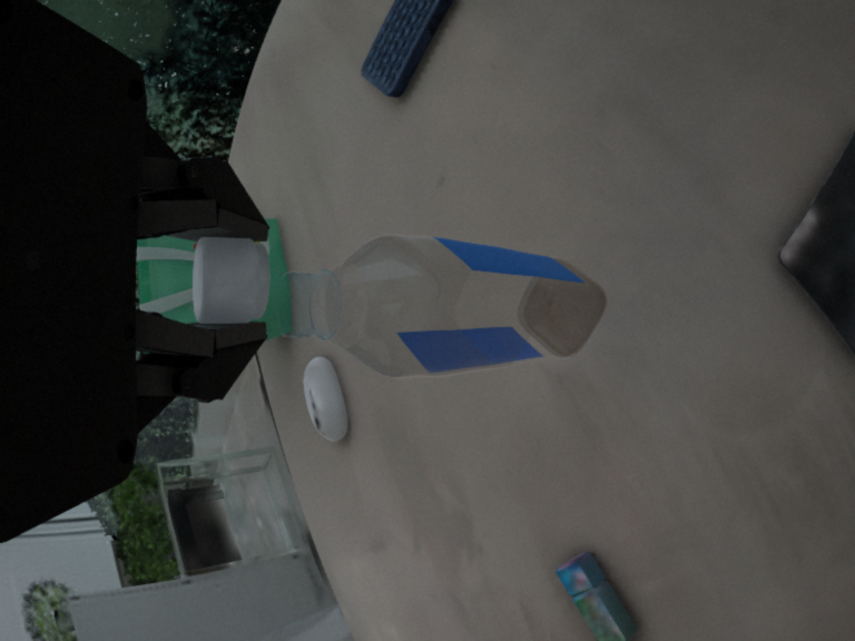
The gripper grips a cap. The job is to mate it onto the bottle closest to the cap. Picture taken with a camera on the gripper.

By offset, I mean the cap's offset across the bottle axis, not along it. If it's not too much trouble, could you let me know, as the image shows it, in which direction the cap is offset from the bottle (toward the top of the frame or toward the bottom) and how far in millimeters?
Toward the top of the frame, 9.1 mm
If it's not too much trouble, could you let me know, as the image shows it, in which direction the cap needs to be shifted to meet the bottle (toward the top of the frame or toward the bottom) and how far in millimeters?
Toward the bottom of the frame, 9.1 mm
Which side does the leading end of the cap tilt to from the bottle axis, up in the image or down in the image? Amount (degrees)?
0 deg
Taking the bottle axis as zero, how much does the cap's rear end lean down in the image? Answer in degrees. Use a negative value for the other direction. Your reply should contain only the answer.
0
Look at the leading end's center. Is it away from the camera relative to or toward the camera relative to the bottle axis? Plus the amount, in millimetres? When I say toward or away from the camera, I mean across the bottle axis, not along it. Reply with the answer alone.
Away, 1.4 mm
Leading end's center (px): (259, 280)
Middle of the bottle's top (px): (288, 304)
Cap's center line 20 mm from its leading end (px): (208, 280)
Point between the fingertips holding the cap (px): (236, 282)
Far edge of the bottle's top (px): (277, 303)
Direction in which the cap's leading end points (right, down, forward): [0.78, -0.02, 0.63]
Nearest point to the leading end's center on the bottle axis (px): (259, 304)
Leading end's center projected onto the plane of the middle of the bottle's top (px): (287, 281)
